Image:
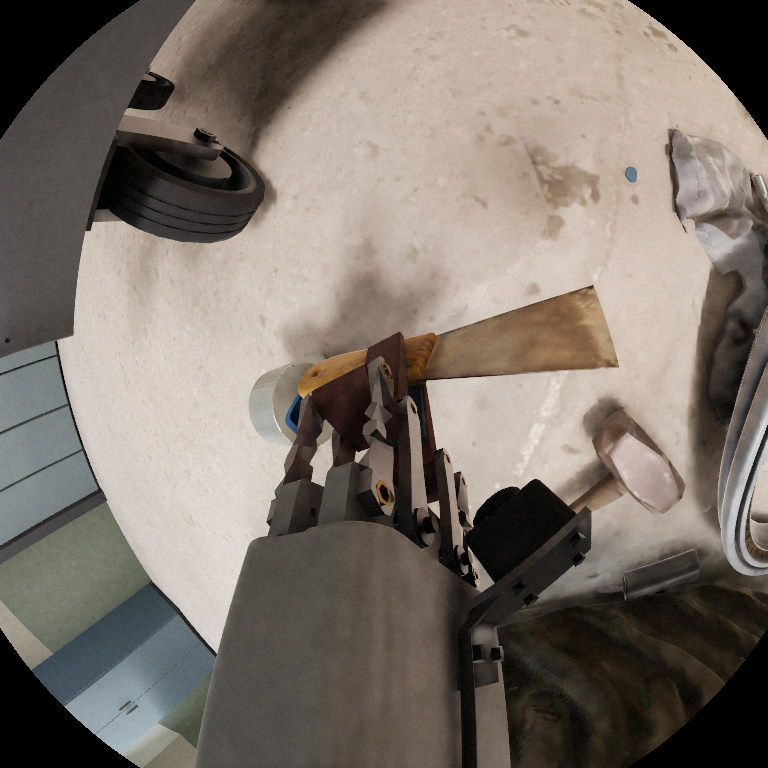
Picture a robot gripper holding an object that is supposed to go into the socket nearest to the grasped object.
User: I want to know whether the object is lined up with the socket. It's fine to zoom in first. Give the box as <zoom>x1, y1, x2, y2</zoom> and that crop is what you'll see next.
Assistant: <zoom>250, 270, 480, 500</zoom>
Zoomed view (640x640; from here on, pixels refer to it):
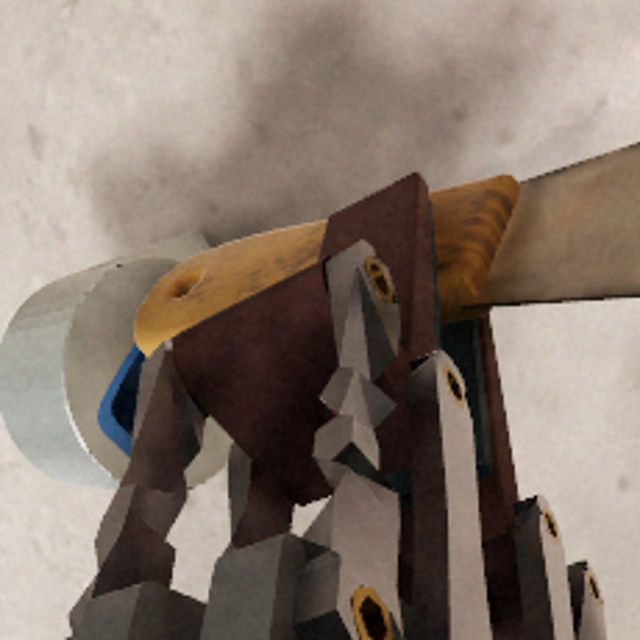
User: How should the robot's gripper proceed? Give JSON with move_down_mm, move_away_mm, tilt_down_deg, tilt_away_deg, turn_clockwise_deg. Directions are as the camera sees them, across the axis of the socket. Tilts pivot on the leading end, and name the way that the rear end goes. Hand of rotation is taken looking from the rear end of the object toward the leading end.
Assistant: {"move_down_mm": 14.6, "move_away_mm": 3.7, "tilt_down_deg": 3, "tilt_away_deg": -3, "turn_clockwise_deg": 0}
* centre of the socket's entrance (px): (166, 374)
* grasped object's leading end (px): (163, 318)
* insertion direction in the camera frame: [-0.76, 0.10, 0.65]
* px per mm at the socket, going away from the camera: 3.0
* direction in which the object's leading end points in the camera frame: [-0.78, 0.15, 0.61]
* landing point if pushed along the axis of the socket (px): (148, 320)
